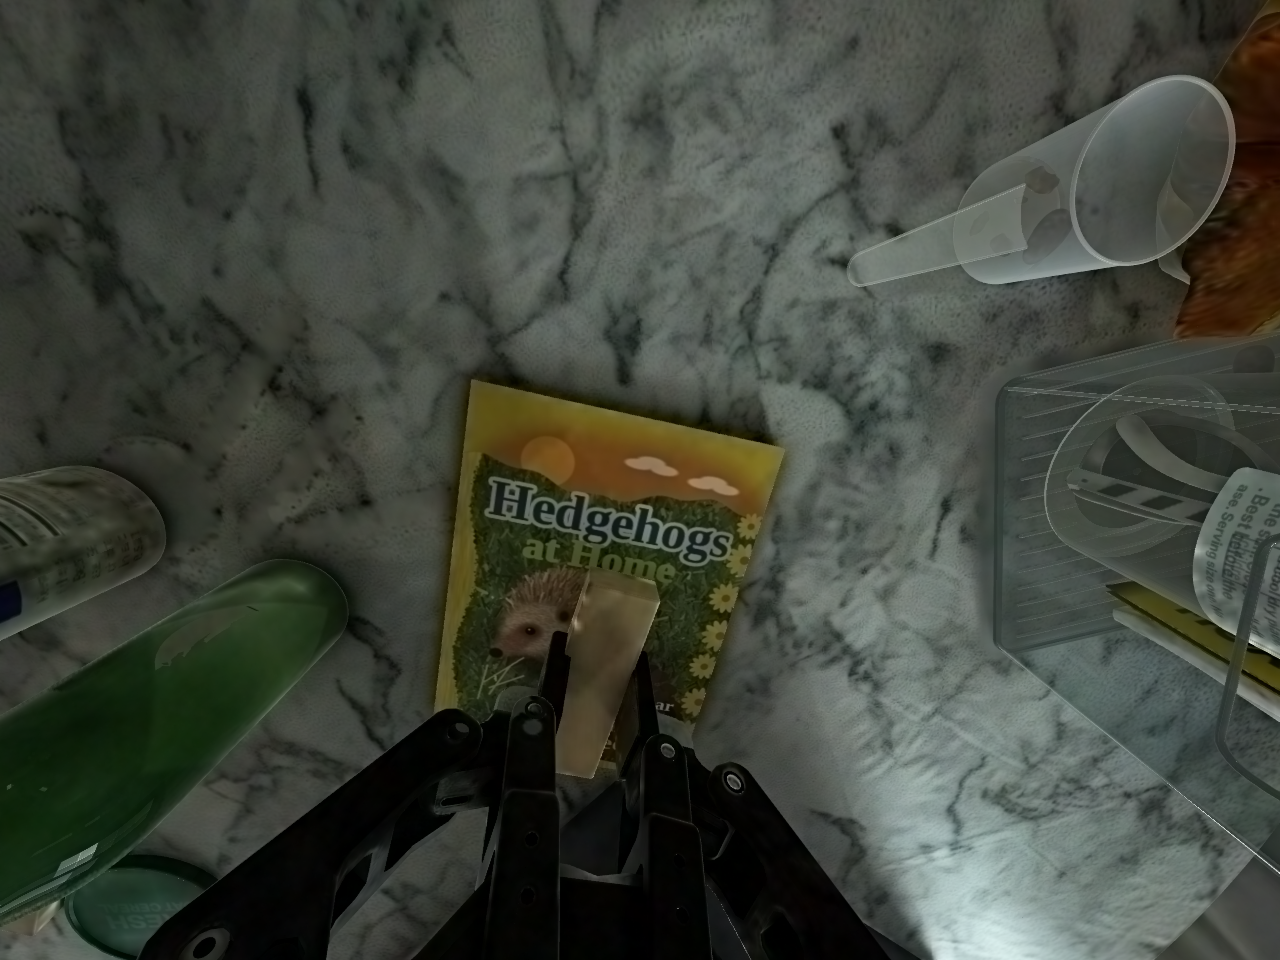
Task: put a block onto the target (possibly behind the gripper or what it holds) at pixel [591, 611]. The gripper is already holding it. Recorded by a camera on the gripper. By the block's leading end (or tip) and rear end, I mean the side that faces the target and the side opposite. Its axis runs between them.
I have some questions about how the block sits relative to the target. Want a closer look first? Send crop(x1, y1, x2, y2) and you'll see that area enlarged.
crop(250, 250, 920, 920)
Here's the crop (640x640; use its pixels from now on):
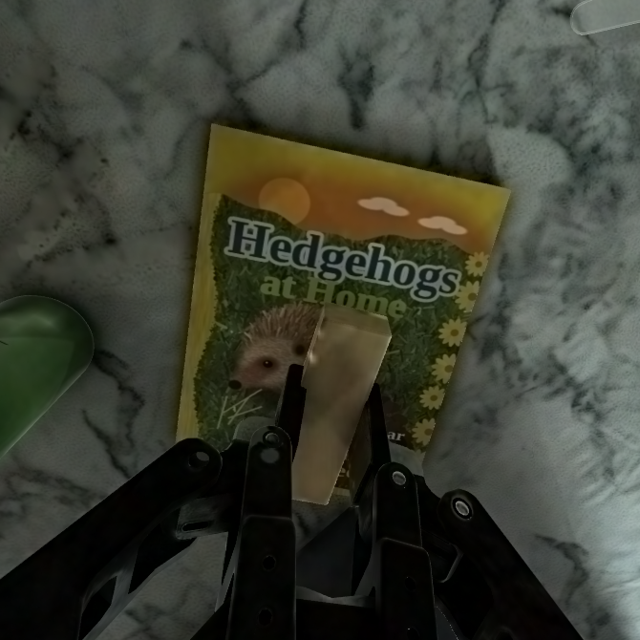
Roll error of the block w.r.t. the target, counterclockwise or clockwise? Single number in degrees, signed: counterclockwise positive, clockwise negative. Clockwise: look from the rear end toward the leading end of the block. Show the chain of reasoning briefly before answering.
Across its leading end, its midline runs from (296, 384) to (356, 398)
Matched to the target, that would run from (295, 387) to (357, 395)
So it's rolled about 7° clockwise
=> -7
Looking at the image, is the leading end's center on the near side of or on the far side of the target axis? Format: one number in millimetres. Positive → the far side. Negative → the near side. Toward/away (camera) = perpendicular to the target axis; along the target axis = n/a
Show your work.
Leading end at (326, 391), target at (326, 344)
Gap along the axis ≈ 35.6 mm
Pushed straight on, it lands at (330, 340)
Its miss has a component of 4.9 px to the near side
Scale that way ≈ 1.81 px/mm
Offset = 4.9 / 1.81 = 2.7 mm
=> -2.7
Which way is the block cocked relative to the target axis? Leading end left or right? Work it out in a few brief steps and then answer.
Leading end at (326, 391)
10 mm back along its center line: (326, 408)
If it were straight, that would be at (325, 409)
The difference has a component of 0.9 px right
At about 2.69 px/mm, that's 0.9 / 2.69 = 0.3 mm
Its rear end leans asin(0.3 / 10) = 2° that way, so its leading end points left
=> left
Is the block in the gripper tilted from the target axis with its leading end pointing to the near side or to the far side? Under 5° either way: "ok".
ok
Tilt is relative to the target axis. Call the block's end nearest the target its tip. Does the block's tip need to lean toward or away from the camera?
It needs to lean toward the camera.
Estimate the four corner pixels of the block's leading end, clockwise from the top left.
(325, 298), (387, 316), (328, 474), (269, 462)
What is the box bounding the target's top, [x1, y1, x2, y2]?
[170, 122, 512, 504]
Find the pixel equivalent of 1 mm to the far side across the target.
1.8
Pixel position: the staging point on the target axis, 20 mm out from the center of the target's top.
(323, 371)
